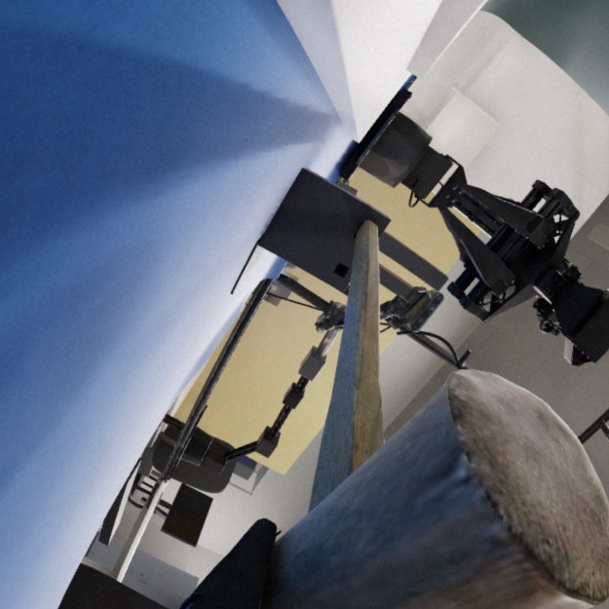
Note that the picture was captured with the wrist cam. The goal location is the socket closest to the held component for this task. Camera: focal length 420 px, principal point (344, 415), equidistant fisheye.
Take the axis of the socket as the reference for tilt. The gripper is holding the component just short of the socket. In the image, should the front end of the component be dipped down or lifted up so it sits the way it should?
down
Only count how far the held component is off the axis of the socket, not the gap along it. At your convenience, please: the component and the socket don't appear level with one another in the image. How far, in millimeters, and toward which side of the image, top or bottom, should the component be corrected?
Toward the bottom, 3 mm
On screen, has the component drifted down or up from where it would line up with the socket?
Up
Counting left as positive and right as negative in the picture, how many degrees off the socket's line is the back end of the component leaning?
3°
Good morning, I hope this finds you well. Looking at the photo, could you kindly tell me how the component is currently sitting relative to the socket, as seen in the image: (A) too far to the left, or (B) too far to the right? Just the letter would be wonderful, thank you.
B
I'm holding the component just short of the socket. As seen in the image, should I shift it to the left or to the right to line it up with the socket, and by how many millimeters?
To the left, 2 mm
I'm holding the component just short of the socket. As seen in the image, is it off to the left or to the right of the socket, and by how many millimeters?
To the right, 2 mm
